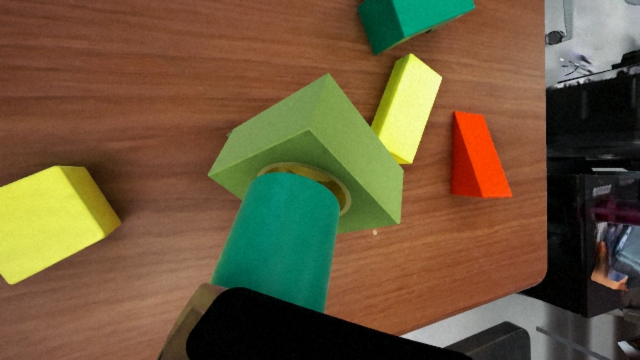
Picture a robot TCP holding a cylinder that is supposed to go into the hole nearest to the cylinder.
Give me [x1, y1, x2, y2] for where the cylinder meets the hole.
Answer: [190, 80, 430, 320]
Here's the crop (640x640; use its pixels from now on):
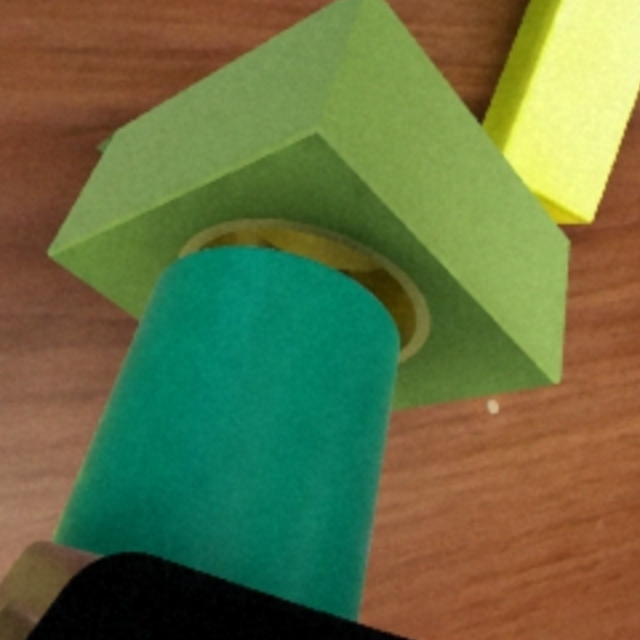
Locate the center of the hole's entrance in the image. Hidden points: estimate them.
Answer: [301, 305]
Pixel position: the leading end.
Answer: [277, 322]
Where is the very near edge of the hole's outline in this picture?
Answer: [323, 237]
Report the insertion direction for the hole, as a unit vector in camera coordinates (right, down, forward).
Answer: [0.22, -0.78, 0.59]
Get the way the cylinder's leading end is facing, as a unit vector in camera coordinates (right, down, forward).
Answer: [0.18, -0.78, 0.60]
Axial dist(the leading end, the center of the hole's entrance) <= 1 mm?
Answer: no
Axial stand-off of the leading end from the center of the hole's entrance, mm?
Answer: 8 mm
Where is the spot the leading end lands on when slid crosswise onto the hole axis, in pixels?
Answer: [285, 355]
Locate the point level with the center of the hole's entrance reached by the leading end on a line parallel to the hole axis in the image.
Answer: [294, 271]
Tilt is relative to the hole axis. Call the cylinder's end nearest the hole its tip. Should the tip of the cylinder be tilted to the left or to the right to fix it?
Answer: The tip should be tilted to the right.
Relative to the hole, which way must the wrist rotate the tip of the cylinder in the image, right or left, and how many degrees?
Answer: Right, 2 degrees
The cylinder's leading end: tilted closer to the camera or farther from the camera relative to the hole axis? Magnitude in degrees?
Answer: farther, 1°
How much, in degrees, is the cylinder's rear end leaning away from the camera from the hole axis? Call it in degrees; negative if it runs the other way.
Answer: -1
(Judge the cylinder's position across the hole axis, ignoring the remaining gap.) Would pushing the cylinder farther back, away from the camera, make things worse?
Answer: No
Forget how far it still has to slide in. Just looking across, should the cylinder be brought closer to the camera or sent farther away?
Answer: farther away
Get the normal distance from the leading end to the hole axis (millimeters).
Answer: 7 mm
